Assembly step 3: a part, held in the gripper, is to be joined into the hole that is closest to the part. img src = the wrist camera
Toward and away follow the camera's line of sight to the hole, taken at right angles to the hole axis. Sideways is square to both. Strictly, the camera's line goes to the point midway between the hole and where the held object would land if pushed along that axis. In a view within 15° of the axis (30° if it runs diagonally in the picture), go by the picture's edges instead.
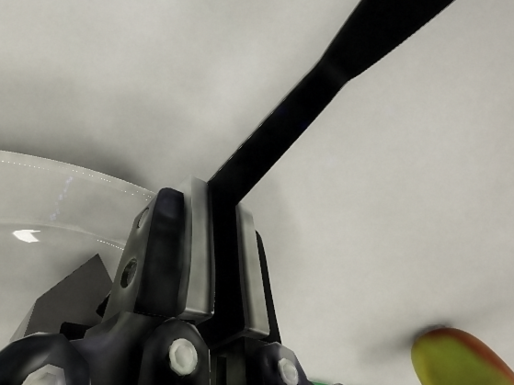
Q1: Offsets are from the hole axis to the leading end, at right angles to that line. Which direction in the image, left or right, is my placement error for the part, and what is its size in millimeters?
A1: Right, 2 mm
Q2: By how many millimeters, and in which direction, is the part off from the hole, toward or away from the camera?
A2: 9 mm away from the camera
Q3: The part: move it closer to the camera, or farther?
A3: Closer
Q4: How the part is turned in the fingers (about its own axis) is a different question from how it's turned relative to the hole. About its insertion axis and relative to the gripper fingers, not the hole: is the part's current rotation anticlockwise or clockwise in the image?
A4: clockwise
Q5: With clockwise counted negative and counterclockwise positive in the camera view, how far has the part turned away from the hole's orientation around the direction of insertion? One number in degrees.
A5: -22°
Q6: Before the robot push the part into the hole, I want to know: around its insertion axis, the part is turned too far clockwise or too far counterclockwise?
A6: Too far clockwise
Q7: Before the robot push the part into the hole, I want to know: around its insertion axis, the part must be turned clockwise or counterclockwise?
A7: Counterclockwise
